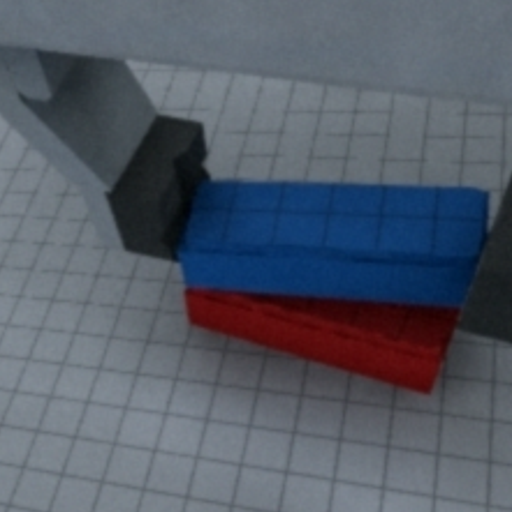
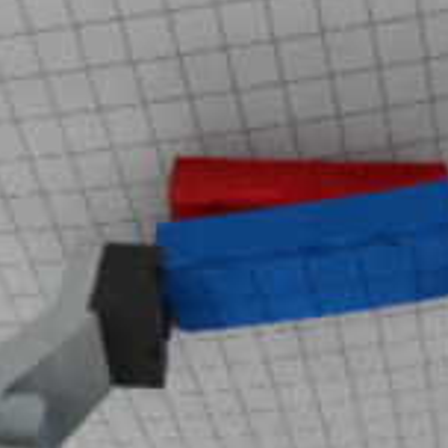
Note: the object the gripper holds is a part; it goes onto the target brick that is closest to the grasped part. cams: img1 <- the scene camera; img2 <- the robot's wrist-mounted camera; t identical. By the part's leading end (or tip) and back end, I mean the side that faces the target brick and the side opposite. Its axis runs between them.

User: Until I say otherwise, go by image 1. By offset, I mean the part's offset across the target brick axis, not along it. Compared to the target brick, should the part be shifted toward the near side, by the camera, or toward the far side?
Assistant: Toward the near side, 3 mm.
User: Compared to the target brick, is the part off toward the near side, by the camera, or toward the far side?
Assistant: Toward the far side, 3 mm.
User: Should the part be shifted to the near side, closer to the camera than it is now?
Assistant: Yes
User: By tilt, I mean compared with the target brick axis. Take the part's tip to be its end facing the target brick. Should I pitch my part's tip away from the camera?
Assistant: No.
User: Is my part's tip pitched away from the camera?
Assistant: Yes.
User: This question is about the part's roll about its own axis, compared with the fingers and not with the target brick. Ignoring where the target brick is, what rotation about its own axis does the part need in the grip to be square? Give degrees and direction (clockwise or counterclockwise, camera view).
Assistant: 12° clockwise
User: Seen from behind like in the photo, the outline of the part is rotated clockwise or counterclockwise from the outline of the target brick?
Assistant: counterclockwise
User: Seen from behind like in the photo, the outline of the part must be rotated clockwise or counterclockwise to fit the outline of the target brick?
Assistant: clockwise
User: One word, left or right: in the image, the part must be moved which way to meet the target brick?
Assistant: left
